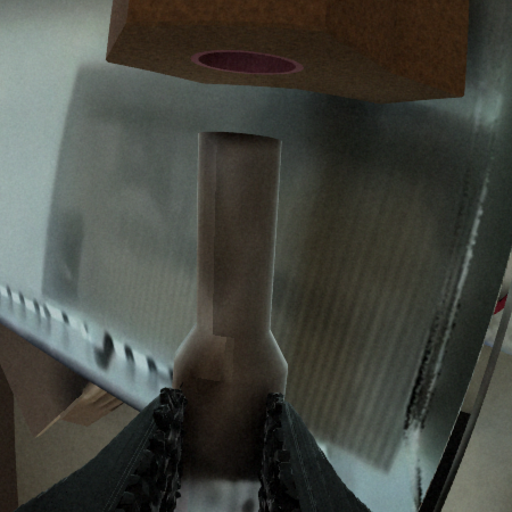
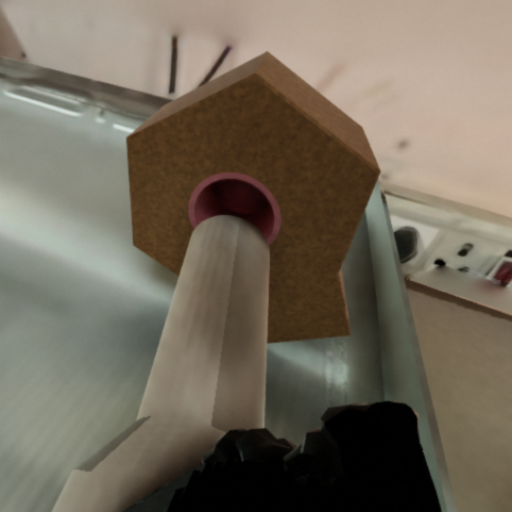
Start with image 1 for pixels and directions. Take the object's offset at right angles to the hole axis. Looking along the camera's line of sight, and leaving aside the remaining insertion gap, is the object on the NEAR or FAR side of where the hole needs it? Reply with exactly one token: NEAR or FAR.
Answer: NEAR

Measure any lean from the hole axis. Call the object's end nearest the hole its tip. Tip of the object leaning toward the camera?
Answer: No
